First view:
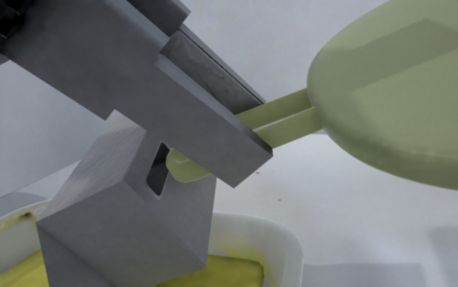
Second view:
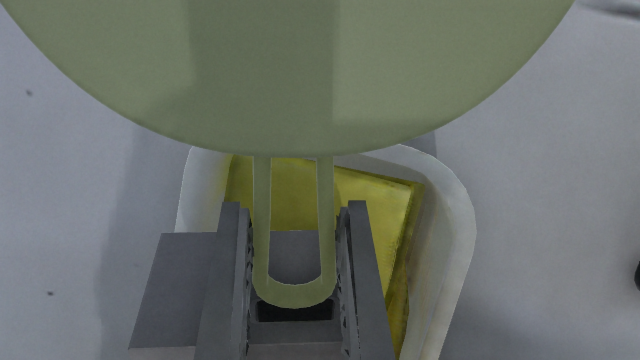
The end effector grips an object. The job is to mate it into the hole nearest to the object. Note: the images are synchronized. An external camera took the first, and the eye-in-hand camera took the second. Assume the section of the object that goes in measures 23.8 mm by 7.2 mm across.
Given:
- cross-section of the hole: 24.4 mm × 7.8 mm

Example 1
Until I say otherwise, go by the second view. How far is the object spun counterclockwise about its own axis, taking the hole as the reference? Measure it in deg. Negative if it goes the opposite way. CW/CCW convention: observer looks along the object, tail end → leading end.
-1
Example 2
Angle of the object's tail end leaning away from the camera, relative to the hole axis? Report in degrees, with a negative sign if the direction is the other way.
4
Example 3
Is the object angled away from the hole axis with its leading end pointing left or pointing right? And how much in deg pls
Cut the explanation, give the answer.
Right, 1°
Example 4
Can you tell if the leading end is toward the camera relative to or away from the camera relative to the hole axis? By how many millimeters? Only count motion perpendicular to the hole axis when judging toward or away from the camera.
0 mm
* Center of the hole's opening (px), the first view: (160, 167)
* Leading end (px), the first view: (170, 163)
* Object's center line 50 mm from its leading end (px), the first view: (305, 109)
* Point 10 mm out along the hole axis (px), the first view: (183, 156)
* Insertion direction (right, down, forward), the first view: [-0.86, 0.40, 0.31]
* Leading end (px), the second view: (295, 301)
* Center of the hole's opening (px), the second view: (295, 310)
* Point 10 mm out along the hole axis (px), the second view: (295, 289)
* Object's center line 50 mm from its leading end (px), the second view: (293, 159)
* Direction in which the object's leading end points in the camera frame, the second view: [-0.02, 0.82, 0.57]
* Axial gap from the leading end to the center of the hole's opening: 4 mm
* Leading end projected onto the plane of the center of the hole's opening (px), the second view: (295, 309)
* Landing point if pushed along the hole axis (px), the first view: (161, 167)
